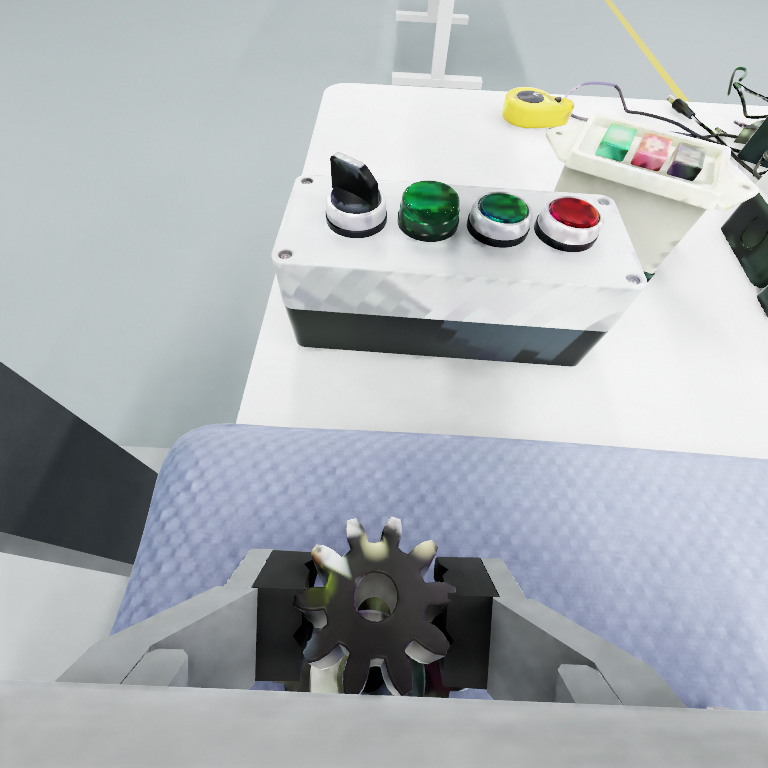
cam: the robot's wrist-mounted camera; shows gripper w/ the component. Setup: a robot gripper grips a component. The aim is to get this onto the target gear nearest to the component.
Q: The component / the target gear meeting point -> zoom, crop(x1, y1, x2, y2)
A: crop(290, 308, 750, 768)
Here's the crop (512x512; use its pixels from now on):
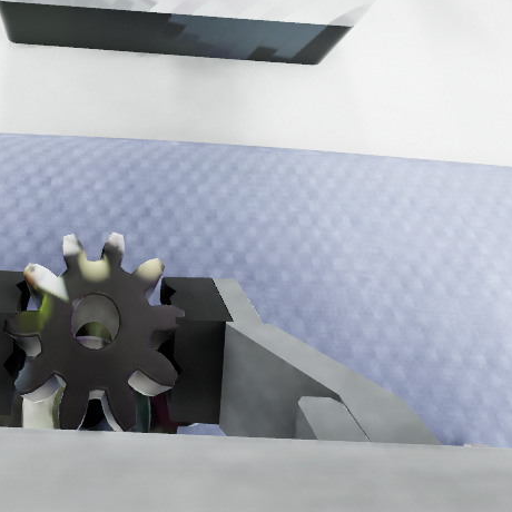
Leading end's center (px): (93, 343)
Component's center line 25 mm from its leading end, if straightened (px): (94, 341)
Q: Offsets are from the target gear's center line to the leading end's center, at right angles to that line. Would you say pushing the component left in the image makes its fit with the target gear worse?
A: No
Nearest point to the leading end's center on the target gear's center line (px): (86, 416)
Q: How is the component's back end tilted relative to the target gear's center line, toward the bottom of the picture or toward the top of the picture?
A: Up
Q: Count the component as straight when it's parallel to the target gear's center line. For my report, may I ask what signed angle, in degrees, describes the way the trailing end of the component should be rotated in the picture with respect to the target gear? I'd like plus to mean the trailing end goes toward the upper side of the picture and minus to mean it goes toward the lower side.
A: -7°
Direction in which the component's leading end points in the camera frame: [-0.03, 0.62, 0.78]
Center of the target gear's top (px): (86, 411)
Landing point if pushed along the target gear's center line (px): (92, 343)
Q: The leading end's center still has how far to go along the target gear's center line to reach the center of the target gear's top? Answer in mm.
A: Hard to tell from nearly end-on: roughly 1 to 13 mm. A side view would help.
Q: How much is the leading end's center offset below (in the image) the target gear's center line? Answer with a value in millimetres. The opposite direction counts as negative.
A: -12.2
